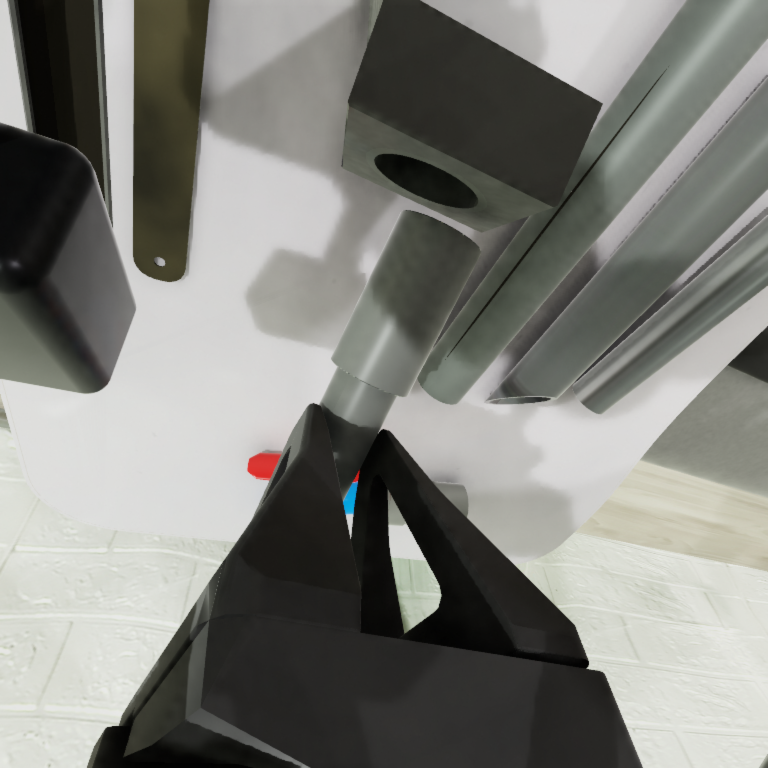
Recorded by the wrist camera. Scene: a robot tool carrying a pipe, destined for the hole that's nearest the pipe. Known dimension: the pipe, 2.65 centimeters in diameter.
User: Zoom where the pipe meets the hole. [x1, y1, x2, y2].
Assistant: [260, 120, 660, 520]
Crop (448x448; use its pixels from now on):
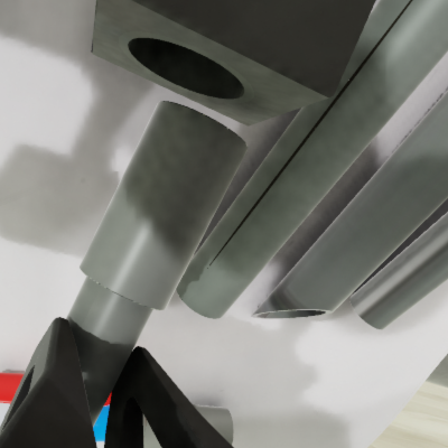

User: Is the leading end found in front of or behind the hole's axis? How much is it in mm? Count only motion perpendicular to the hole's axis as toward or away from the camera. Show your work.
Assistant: Leading end at (202, 126), hole at (186, 70)
Gap along the axis ≈ 9.3 mm
Pushed straight in, it lands at (216, 91)
Its miss has a component of 7.4 px away from the viewer
Scale that way ≈ 1.15 px/mm
Offset = 7.4 / 1.15 = 6.4 mm
Final answer: 6.4 mm behind

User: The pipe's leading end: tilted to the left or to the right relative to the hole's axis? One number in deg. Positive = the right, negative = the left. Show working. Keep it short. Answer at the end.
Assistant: Leading end at (202, 126)
50 mm back along its center line: (119, 294)
If it were straight, that would be at (132, 300)
The difference has a component of 14.5 px to the left
At about 3.58 px/mm, that's 14.5 / 3.58 = 4.1 mm
Its tail end leans asin(4.1 / 50) = 5° that way, so its leading end points to the right
Final answer: 5

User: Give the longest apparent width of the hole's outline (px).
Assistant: 126

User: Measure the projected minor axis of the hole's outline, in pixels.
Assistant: 38

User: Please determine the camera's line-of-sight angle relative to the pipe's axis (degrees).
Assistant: 78
